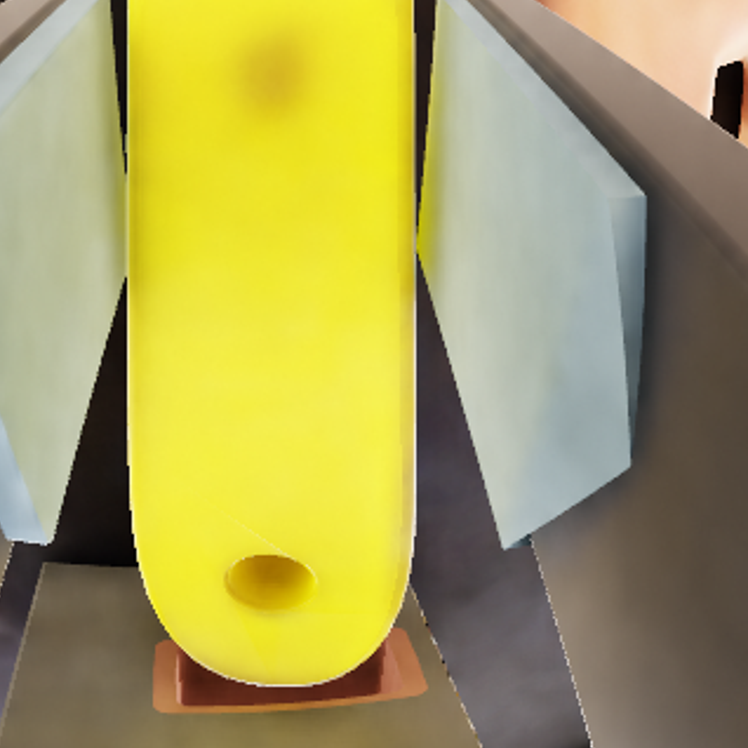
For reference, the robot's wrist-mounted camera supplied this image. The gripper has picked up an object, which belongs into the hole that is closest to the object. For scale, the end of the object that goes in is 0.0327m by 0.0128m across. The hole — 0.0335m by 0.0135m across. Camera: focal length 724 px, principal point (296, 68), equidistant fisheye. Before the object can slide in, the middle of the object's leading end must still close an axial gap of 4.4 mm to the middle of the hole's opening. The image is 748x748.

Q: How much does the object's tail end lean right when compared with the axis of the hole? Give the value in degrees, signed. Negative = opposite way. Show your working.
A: Leading end at (276, 658)
50 mm back along its center line: (274, 398)
If it were straight, that would be at (281, 373)
The difference has a component of 6.4 px left
At about 8.73 px/mm, that's 6.4 / 8.73 = 0.7 mm
Its tail end leans asin(0.7 / 50) = 1° that way, so its leading end points right
Answer: -1
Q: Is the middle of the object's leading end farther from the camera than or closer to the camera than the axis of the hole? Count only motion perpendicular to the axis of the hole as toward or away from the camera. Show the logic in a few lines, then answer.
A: Leading end at (276, 658), hole at (287, 672)
Gap along the axis ≈ 4.4 mm
Pushed straight in, it lands at (276, 676)
Its miss has a component of 4.1 px closer to the camera
Scale that way ≈ 4.46 px/mm
Offset = 4.1 / 4.46 = 0.9 mm
Answer: Closer
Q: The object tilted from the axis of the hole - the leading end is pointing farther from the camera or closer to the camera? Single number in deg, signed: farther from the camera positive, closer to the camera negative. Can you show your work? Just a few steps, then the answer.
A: If it were straight, the object would be seen about 43° from end-on
It's seen about 36° from end-on
Its tail end leans 43 - 36 = 7° closer to the camera, so its leading end points farther from the camera
Answer: 7
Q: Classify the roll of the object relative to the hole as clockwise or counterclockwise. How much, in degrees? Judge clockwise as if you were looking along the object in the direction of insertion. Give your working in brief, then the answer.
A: Across its leading end, its midline runs from (231, 655) to (322, 660)
Matched to the hole, that would run from (231, 661) to (321, 654)
So it's rolled about 10° clockwise
Answer: Clockwise, 10°
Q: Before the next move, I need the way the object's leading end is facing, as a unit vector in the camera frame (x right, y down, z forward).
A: [-0.01, 0.99, 0.13]
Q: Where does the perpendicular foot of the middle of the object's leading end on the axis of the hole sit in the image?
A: (288, 654)
